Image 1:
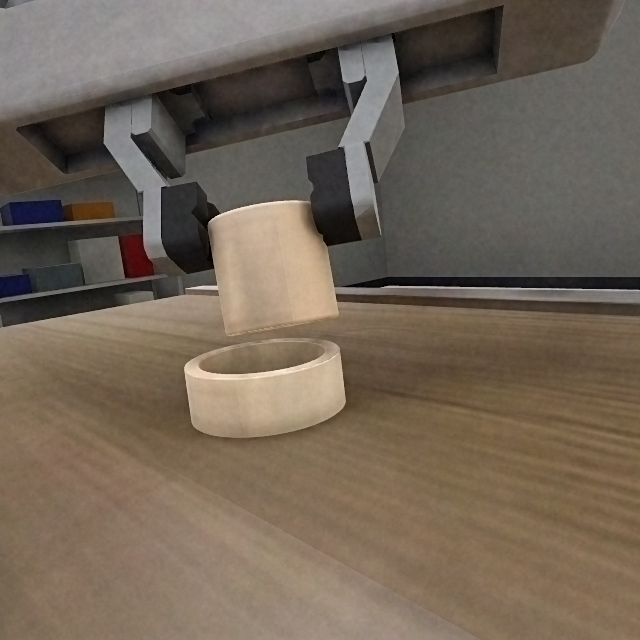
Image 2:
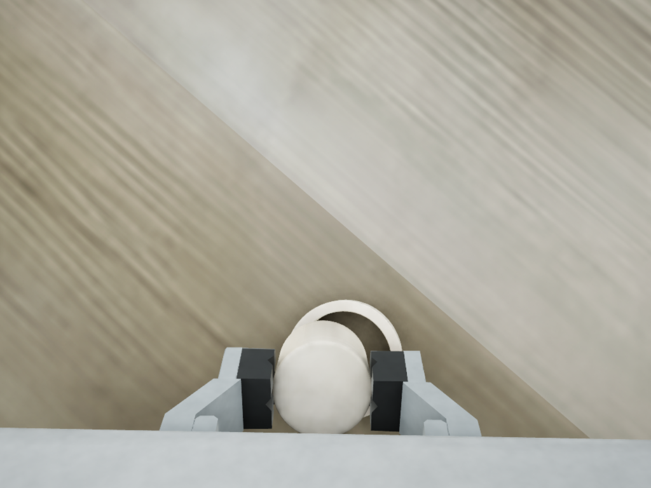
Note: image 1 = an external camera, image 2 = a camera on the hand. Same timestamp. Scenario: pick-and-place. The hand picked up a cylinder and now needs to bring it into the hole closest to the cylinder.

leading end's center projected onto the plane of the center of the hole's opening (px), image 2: (325, 361)
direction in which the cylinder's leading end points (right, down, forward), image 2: [0.00, -0.11, 0.99]
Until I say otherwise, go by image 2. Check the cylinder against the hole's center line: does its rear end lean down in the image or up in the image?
down
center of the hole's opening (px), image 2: (343, 360)
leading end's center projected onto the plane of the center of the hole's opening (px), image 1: (286, 354)
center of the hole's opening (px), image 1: (262, 356)
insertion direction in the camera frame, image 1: [0.10, 0.98, 0.17]
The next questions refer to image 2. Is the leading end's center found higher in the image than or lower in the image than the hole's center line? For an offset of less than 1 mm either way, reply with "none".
none
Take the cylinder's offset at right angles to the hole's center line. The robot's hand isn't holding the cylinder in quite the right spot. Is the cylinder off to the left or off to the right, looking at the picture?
It's off to the left.
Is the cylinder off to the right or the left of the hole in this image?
The left
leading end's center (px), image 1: (283, 326)
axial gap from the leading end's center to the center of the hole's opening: 0.72 cm
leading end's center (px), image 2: (322, 363)
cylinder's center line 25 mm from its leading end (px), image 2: (322, 386)
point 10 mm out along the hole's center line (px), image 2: (341, 363)
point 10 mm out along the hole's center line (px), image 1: (258, 318)
